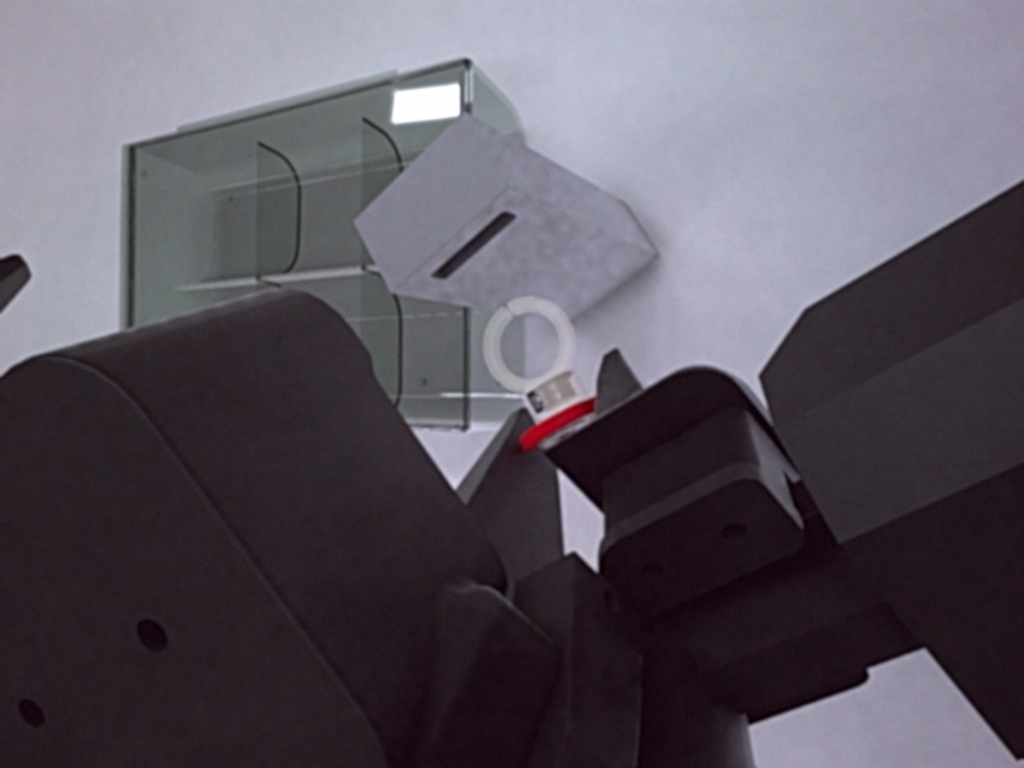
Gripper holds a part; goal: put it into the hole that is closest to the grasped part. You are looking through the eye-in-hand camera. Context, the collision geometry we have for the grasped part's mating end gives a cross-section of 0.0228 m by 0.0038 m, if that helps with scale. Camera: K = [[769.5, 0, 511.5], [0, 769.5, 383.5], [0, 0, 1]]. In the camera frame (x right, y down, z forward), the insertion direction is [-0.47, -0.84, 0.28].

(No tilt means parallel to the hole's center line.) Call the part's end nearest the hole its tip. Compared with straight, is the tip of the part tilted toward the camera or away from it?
The tip is tilted 5° toward the camera.
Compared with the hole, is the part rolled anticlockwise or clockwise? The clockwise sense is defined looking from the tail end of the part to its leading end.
clockwise
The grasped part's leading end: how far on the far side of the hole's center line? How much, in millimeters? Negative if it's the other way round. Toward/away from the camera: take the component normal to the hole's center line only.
0.0
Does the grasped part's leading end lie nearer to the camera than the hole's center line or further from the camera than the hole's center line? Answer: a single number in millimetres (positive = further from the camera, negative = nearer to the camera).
0.0
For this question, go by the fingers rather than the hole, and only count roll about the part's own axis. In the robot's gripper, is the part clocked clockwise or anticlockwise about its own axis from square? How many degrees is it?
clockwise, 5°
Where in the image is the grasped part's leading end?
(506, 305)
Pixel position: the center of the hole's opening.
(473, 246)
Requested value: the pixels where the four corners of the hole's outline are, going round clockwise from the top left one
(428, 276), (503, 209), (518, 215), (445, 280)
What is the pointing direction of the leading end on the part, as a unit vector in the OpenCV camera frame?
[-0.47, -0.86, 0.20]
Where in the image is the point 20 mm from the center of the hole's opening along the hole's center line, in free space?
(510, 312)
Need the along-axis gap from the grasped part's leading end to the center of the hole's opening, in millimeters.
18.0 mm
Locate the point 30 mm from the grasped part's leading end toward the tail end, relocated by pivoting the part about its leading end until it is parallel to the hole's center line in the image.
(567, 410)
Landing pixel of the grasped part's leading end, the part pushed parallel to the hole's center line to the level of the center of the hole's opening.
(473, 246)
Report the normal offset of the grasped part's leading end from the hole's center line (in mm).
0.0 mm
